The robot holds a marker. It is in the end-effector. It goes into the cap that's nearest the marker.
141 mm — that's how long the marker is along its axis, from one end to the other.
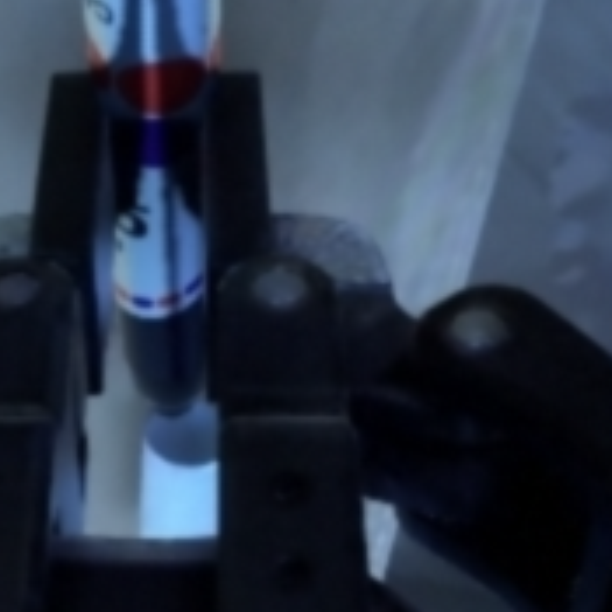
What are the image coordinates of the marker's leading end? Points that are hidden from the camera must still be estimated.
(172, 414)

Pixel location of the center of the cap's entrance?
(188, 433)

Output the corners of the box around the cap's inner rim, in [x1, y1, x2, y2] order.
[145, 401, 232, 466]

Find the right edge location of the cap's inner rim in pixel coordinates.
(232, 437)

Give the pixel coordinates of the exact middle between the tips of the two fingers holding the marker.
(158, 137)

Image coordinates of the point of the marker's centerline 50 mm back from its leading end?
(163, 237)

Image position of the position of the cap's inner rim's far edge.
(190, 401)

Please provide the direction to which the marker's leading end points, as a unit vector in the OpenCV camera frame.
[0.12, 0.52, 0.85]

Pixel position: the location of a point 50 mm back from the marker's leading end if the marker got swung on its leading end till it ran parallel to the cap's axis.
(189, 173)

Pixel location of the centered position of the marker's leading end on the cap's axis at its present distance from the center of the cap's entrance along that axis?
(189, 426)

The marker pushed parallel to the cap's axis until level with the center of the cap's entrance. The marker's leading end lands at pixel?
(171, 421)

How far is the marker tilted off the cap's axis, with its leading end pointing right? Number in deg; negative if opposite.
3

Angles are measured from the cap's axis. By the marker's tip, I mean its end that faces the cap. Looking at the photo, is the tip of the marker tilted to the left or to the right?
To the right.

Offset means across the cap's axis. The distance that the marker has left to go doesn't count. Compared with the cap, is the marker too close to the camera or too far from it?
Too far

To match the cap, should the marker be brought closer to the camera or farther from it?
Closer

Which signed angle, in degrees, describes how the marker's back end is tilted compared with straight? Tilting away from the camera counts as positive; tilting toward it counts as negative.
-14°
